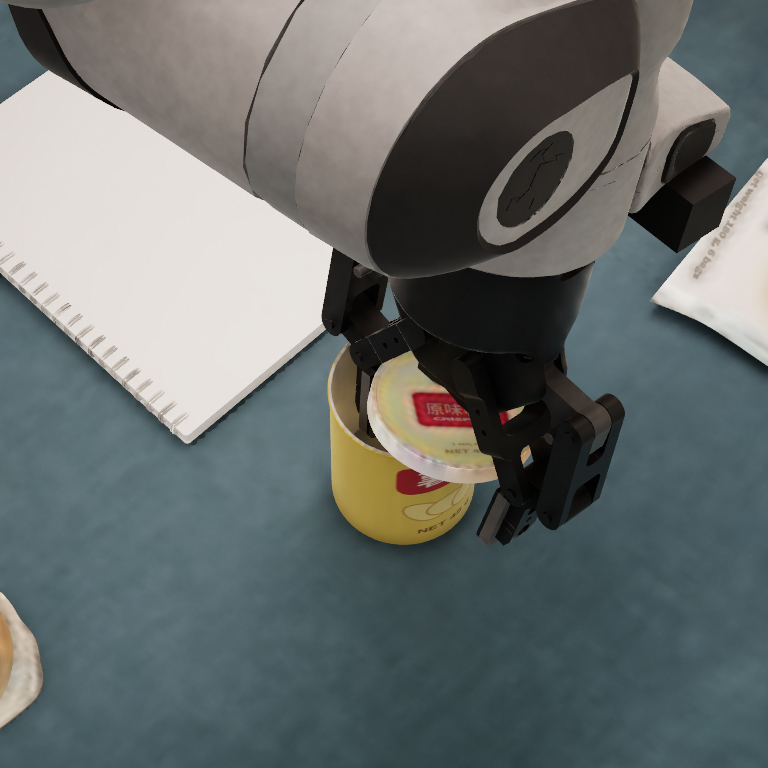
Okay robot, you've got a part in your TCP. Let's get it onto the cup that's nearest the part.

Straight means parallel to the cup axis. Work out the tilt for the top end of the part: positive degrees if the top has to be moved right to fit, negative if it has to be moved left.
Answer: -9°
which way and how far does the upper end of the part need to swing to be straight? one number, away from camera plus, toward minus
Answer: -15°
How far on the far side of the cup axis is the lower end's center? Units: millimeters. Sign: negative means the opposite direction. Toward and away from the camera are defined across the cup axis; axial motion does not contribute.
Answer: -20.4
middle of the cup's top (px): (407, 387)
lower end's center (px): (452, 417)
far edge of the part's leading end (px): (452, 356)
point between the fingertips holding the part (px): (437, 480)
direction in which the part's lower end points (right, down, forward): [-0.18, 0.69, 0.71]
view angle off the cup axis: 30 degrees
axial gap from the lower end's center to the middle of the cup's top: 13.2 mm
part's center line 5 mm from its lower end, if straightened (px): (452, 411)
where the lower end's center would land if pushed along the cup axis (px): (450, 433)
